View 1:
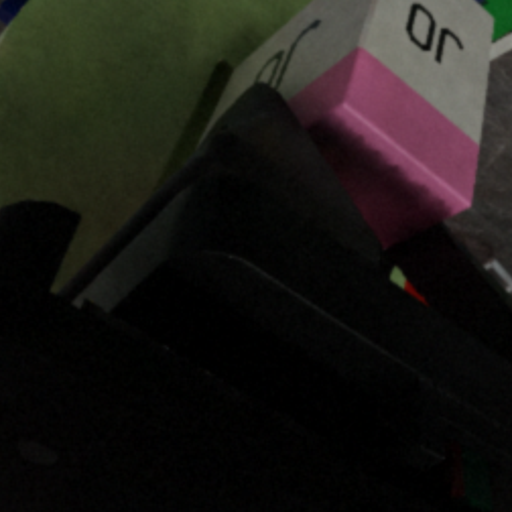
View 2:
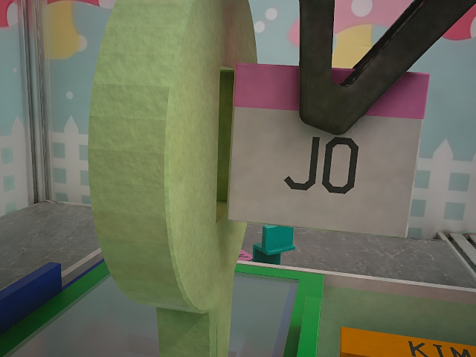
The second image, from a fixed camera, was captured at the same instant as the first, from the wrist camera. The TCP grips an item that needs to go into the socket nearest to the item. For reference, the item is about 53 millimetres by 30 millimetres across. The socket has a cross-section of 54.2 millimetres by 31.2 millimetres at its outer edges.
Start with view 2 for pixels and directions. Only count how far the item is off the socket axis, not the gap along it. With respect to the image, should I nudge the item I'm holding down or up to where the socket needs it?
down
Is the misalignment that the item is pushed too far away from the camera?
No
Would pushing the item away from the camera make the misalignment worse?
No
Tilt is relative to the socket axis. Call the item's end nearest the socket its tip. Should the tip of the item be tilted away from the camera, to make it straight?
Yes
